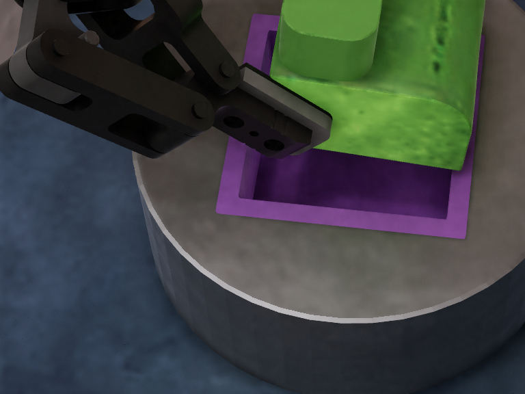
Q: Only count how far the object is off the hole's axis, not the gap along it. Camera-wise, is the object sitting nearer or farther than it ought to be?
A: farther

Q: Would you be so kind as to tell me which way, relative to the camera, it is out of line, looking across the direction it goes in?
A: Away from the camera

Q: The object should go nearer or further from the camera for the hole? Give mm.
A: Nearer, 14.5 mm.

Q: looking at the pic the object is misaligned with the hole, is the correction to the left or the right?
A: to the left

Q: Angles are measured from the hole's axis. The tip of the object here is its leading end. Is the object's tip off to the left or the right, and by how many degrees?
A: The left, 5°

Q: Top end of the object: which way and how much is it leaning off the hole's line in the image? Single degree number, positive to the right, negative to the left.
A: 5°
